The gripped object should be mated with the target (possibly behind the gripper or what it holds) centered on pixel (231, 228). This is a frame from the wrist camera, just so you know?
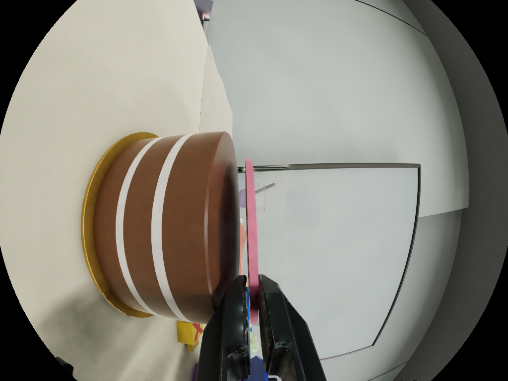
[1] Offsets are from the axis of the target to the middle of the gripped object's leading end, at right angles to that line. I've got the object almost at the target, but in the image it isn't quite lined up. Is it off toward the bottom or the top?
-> bottom

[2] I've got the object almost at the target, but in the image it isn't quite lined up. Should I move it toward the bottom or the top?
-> top

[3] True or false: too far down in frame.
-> True

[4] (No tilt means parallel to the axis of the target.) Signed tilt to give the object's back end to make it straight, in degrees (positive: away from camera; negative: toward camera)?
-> -3°

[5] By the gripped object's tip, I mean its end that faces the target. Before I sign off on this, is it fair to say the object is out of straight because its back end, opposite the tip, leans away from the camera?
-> Yes

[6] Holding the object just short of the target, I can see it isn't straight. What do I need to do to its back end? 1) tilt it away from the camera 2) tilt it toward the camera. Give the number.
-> 2
